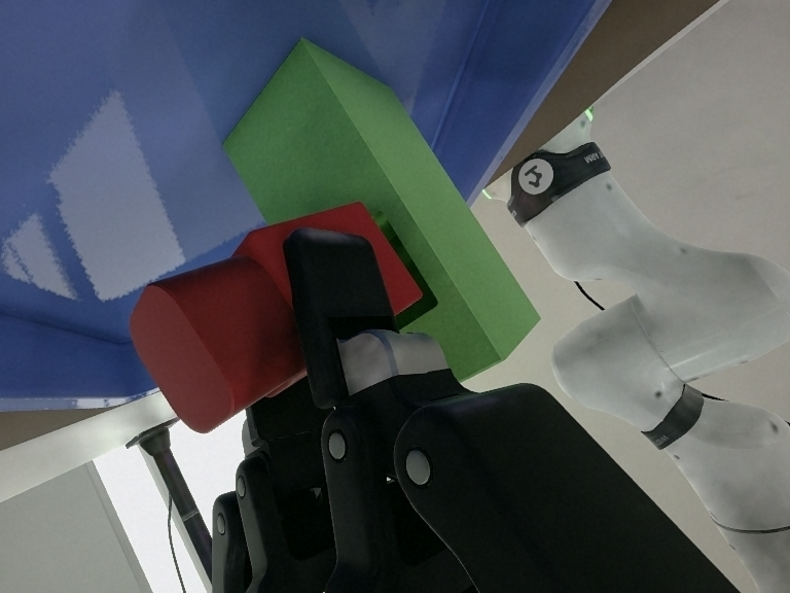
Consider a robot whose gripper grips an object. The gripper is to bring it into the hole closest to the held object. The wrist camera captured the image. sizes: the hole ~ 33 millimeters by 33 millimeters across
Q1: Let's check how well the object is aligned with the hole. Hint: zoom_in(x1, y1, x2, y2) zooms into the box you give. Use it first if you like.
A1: zoom_in(110, 10, 500, 400)
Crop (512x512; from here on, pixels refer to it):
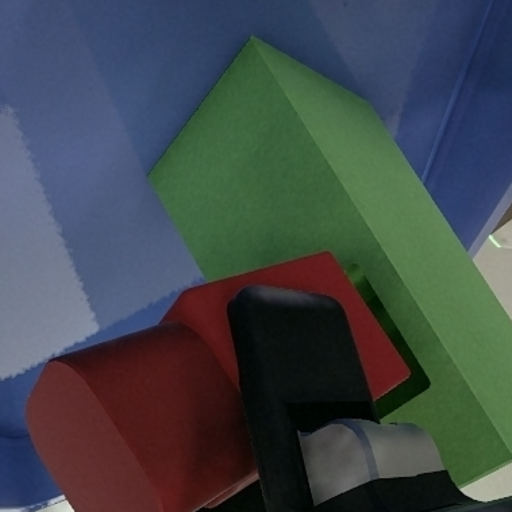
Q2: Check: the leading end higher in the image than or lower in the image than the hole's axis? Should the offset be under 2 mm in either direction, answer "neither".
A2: higher
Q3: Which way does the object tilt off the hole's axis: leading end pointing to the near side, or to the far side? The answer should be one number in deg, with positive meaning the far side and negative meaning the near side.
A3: -8
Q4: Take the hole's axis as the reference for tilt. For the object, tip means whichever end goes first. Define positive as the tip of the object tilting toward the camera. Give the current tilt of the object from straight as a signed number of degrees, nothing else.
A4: 8
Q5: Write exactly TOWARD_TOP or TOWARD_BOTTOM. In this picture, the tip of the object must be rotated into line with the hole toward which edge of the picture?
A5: TOWARD_BOTTOM
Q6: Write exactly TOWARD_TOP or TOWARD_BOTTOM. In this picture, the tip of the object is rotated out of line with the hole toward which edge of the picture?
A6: TOWARD_TOP
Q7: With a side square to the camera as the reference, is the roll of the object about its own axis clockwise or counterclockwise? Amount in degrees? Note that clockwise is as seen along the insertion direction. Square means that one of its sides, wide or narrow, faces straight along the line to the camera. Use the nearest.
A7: 10° counterclockwise
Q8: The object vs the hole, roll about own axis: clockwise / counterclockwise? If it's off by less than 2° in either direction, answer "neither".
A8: neither
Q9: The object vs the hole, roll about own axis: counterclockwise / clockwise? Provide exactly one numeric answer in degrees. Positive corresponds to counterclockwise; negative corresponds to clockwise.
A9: -1
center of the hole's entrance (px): (342, 360)
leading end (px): (327, 346)
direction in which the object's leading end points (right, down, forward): [0.55, -0.34, 0.76]
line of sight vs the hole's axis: 33°
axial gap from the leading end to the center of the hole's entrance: 5.5 mm
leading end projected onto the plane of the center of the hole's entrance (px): (340, 344)
